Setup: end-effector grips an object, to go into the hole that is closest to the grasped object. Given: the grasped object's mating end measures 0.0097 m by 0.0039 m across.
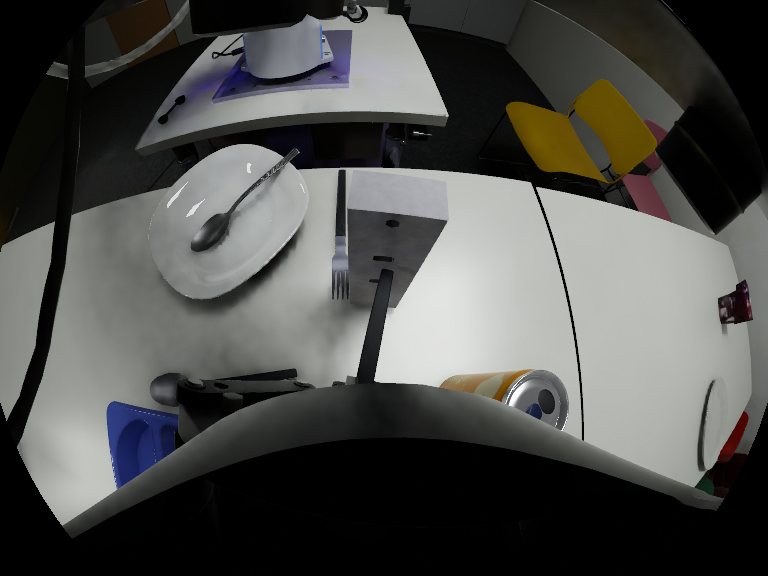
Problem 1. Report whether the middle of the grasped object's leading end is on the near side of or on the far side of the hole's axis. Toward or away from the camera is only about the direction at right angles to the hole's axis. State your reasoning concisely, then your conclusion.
Leading end at [387, 269], hole at [383, 258]
Gap along the axis ≈ 5.5 mm
Pushed straight in, it lands at [388, 262]
Its miss has a component of 3.4 px to the far side
Scale that way ≈ 0.6 px/mm
Offset = 3.4 / 0.6 = 5.7 mm
Answer: Far side

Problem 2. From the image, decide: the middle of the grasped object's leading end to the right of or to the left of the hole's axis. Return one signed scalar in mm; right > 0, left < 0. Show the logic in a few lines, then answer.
Leading end at [387, 269], hole at [383, 258]
Gap along the axis ≈ 5.5 mm
Pushed straight in, it lands at [388, 262]
Its miss has a component of 4.9 px right
Scale that way ≈ 1.46 px/mm
Offset = 4.9 / 1.46 = 3.4 mm
Answer: 3.4

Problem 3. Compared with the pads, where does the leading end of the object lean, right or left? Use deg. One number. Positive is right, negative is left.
1

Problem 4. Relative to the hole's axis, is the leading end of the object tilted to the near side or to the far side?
Far side

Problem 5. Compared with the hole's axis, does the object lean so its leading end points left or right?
Right

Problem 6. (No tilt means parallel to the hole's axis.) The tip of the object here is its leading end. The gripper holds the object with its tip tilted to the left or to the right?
The tip is tilted to the right.

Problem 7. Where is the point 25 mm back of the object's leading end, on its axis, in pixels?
[380, 303]

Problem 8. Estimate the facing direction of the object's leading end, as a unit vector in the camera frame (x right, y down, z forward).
[0.19, -0.90, 0.39]

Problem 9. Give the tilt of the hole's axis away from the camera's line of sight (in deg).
65

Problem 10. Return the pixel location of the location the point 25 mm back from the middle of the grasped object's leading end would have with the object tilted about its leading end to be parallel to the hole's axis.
[385, 304]
